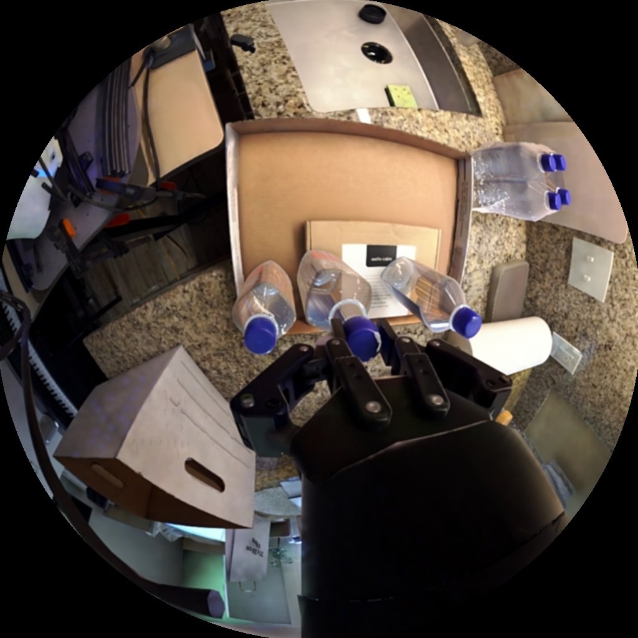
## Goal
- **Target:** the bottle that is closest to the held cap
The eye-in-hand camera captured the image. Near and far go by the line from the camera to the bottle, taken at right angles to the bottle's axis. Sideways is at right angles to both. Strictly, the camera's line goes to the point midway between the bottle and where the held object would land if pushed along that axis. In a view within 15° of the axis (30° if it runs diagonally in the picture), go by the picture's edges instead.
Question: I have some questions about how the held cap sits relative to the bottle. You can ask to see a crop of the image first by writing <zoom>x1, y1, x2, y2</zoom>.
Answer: <zoom>300, 270, 400, 370</zoom>
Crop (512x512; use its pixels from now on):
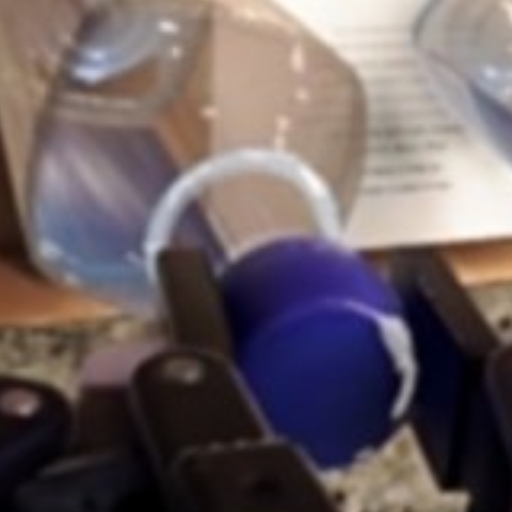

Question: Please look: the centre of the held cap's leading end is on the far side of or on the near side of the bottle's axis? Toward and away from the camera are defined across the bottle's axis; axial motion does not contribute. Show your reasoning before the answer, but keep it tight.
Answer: Leading end at (293, 323), bottle at (275, 296)
Gap along the axis ≈ 4.5 mm
Pushed straight on, it lands at (284, 308)
Its miss has a component of 15.4 px to the far side
Scale that way ≈ 5.34 px/mm
Offset = 15.4 / 5.34 = 2.9 mm
=> Far side

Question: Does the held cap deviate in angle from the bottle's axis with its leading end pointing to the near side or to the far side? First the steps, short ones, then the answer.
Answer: If it were straight, the held cap would be seen about 36° from end-on
It's seen about 28° from end-on
Its tail end leans 36 - 28 = 8° to the near side, so its leading end points to the far side
=> Far side

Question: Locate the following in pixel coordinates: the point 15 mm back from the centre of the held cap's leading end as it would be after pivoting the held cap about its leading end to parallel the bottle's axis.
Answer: (326, 377)

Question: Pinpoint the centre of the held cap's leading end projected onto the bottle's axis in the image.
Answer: (284, 310)

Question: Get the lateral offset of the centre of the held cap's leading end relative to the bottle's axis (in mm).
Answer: 2.9 mm
